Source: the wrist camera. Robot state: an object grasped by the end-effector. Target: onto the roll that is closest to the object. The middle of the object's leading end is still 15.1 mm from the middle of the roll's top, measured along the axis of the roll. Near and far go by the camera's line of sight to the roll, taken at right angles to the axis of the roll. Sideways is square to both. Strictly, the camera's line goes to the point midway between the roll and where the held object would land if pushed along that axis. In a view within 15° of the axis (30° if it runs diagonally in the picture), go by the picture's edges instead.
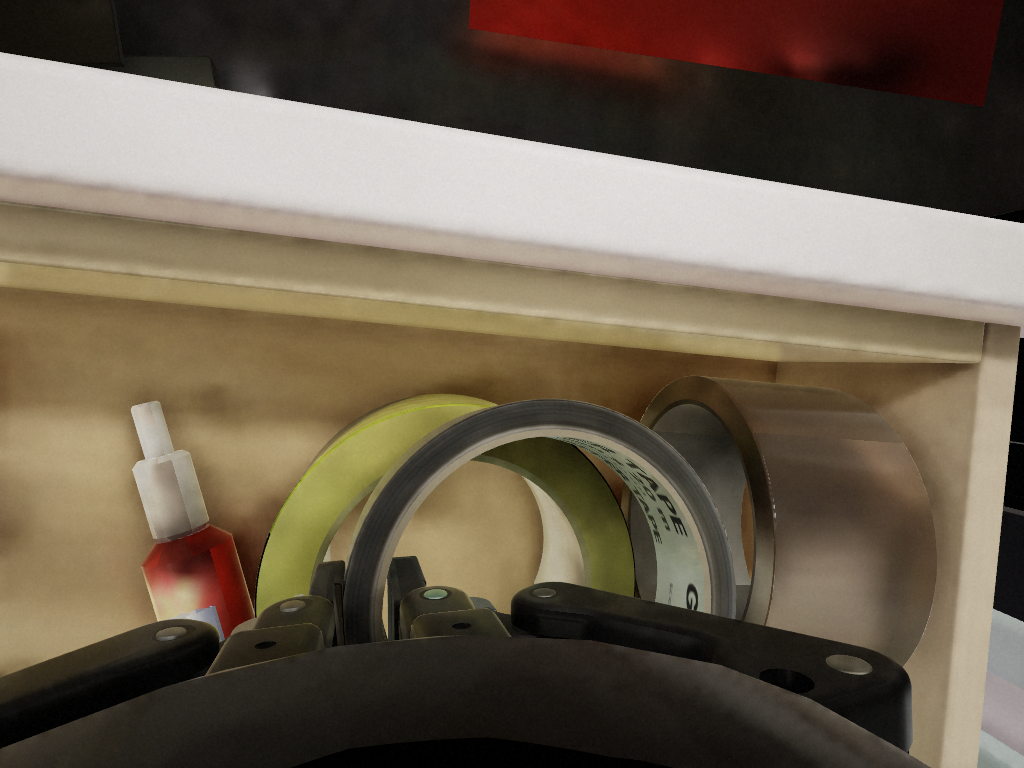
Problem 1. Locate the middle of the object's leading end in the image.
(525, 579)
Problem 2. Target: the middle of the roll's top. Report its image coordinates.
(456, 594)
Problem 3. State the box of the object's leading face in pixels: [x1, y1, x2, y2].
[343, 403, 685, 763]
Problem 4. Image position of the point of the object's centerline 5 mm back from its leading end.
(530, 583)
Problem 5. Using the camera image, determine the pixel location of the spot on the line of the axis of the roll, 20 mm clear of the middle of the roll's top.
(465, 625)
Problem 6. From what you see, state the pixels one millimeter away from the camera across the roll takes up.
3.4
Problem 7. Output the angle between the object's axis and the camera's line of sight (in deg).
19°
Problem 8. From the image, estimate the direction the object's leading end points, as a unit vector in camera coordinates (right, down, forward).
[-0.23, 0.08, 0.97]
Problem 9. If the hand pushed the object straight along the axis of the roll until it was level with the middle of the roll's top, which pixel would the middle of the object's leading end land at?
(514, 560)
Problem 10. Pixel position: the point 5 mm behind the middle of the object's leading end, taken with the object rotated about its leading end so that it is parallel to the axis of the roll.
(530, 586)
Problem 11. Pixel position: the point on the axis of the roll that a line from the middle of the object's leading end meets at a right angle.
(462, 617)
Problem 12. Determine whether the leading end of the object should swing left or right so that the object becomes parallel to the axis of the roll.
Right
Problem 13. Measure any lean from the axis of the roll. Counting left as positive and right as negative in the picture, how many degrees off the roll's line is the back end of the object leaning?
-4°
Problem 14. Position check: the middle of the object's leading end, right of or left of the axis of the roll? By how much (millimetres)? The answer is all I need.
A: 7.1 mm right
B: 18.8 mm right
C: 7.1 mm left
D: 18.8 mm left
B
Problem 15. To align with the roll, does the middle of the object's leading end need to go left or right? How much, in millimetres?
Left, 18.8 mm
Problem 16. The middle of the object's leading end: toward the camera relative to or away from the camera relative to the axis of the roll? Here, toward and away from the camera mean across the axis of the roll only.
Toward
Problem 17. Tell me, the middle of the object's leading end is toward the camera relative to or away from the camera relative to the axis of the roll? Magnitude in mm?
Toward, 1.4 mm
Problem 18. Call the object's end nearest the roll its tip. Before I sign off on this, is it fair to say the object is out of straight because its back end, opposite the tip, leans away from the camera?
No
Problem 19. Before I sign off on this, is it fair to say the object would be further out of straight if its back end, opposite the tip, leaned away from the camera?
No
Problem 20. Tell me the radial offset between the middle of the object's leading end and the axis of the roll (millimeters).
18.8 mm
